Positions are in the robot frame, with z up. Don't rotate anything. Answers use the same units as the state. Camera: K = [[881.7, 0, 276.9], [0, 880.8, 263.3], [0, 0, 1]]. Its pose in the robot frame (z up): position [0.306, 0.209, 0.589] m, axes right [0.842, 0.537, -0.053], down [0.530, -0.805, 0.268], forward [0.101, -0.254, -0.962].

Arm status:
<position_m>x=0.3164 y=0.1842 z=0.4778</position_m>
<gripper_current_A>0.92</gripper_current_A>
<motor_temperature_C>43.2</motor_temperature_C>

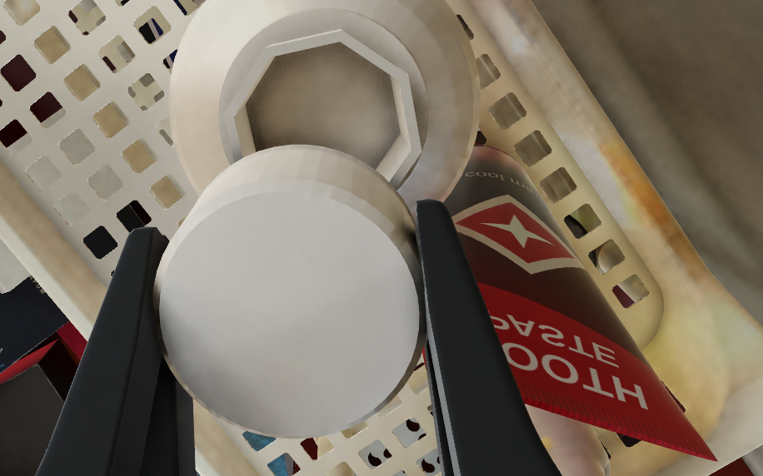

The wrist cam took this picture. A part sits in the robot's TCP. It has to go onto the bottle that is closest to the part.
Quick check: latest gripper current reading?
0.92 A
